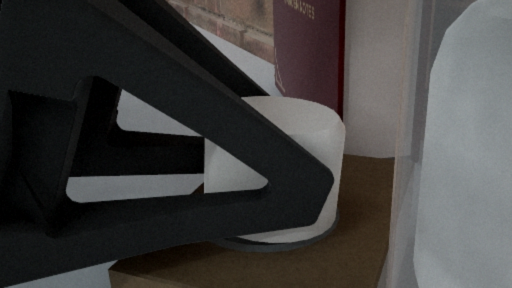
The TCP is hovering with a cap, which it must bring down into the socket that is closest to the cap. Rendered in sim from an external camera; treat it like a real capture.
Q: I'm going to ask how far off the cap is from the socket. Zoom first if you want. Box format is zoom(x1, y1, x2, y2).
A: zoom(160, 48, 400, 288)
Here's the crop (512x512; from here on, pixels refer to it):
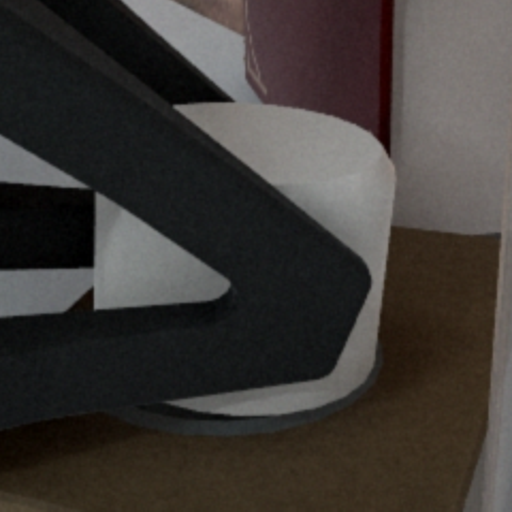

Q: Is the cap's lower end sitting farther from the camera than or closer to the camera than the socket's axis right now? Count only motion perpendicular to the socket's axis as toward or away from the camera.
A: Closer

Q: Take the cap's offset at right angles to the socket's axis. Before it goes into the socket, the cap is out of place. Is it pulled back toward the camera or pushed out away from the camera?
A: Pulled back

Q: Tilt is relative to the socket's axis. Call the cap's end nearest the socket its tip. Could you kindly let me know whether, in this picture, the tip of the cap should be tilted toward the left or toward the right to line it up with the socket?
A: The tip should be tilted toward the right.

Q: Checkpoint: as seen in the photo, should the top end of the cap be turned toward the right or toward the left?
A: left

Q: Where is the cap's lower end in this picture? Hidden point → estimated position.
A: (233, 342)

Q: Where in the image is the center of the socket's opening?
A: (220, 348)

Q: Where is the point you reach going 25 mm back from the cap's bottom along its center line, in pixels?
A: (241, 168)

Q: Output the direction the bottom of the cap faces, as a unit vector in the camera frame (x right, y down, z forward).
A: [-0.03, 0.93, 0.37]

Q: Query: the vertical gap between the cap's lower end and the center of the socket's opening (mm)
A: 4.0 mm

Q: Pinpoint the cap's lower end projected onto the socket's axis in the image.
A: (219, 323)

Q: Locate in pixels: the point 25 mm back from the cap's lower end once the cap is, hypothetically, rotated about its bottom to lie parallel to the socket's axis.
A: (227, 169)

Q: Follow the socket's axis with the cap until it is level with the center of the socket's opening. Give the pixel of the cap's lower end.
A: (234, 368)
